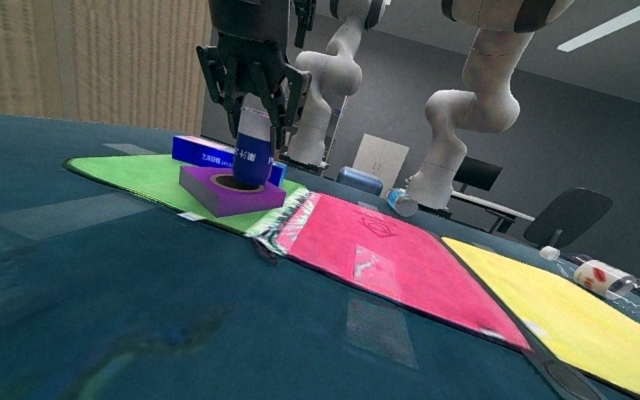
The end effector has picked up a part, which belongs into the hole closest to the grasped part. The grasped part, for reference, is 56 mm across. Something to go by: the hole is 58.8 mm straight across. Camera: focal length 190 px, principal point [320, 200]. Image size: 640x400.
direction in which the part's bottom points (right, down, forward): [-0.29, 0.91, 0.29]
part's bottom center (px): [249, 179]

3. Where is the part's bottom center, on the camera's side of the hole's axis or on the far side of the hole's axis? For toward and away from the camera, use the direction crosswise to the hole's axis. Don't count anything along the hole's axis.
far side
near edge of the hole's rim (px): [236, 189]
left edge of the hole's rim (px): [215, 178]
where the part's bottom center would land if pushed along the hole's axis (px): [249, 180]
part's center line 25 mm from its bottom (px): [253, 164]

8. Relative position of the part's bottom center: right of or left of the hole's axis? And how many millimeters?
15 mm right
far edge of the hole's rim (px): [240, 176]
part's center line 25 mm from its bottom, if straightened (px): [253, 164]
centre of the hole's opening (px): [238, 182]
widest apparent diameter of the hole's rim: 44 px
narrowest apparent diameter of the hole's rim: 13 px
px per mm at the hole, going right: 0.8
